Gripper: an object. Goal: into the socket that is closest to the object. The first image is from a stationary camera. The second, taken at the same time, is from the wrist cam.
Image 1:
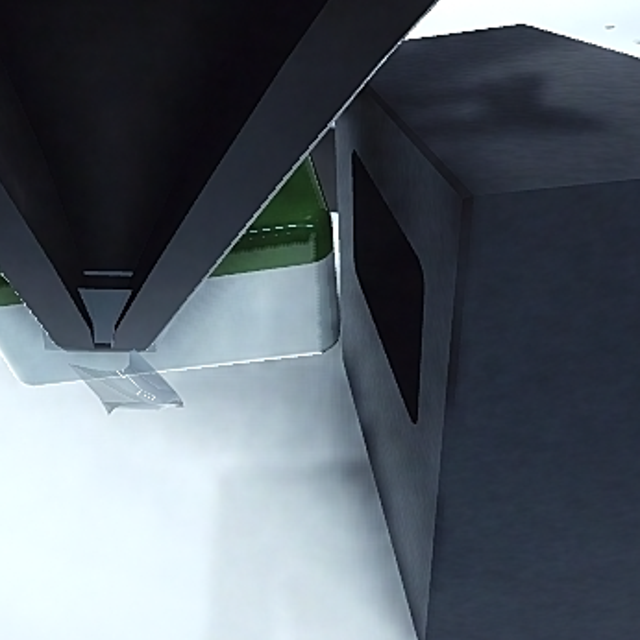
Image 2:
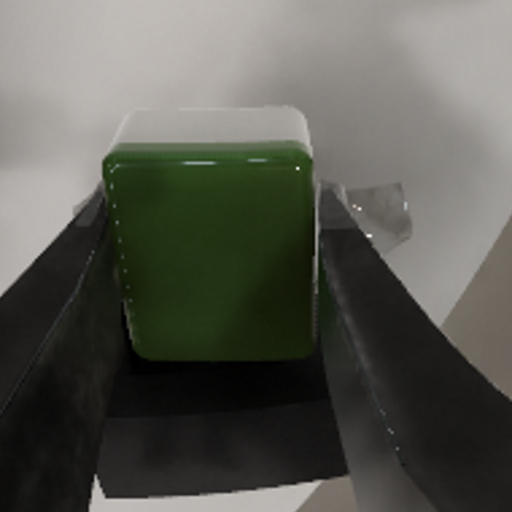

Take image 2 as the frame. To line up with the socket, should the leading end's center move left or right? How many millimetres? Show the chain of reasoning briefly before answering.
Leading end at (226, 328), socket at (198, 332)
Gap along the axis ≈ 7.1 mm
Pushed straight in, it lands at (228, 352)
Its miss has a component of 27.4 px right
Scale that way ≈ 4.92 px/mm
Offset = 27.4 / 4.92 = 5.6 mm
Answer: 5.6 mm left
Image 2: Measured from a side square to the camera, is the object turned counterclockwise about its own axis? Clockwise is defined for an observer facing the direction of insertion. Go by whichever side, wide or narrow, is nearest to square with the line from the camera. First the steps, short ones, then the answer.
Across its leading end, its midline runs from (144, 327) to (309, 325)
Square to the camera, that would run from (143, 332) to (308, 320)
So it's rolled about 6° clockwise
Answer: No
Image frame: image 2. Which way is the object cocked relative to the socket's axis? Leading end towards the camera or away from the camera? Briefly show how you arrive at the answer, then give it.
Leading end at (226, 328)
30 mm back along its center line: (214, 201)
If it were straight, that would be at (217, 205)
The difference has a component of 4.6 px away from the camera
At about 3.12 px/mm, that's 4.6 / 3.12 = 1.5 mm
Its back end leans asin(1.5 / 30) = 3° that way, so its leading end points towards the camera
Answer: Towards
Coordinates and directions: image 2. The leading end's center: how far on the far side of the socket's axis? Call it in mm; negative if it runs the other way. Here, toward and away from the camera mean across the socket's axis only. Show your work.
Image 2: leading end at (226, 328), socket at (198, 332)
Image 1: leading end at (317, 212), socket at (379, 269)
Let g be the gap along the axis, d the offset away from image 2's camera, and s the offset to the right in image 2
s ≈ 5.6 mm
In image 2 it looks 0.3 mm out along the axis: 0.71 g + 0.7 d - 0.02 s = 0.3
In image 1 it looks 7.1 mm out along the axis: 0.98 g + 0.12 d + 0.16 s = 7.1
Solving: g = 7.1 mm, d = -6.7 mm
Answer: -6.7
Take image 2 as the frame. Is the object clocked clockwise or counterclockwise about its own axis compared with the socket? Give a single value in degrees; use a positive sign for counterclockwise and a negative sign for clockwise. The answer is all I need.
-8
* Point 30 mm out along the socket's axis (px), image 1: (159, 288)
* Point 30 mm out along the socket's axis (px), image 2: (186, 219)
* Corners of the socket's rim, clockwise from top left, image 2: (118, 301), (271, 291), (290, 362), (115, 375)
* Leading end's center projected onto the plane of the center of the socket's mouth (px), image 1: (369, 206)
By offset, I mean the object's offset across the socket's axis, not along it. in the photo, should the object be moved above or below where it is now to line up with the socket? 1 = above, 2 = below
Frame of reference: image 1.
2
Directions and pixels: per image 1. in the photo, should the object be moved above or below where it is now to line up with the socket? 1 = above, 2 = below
2
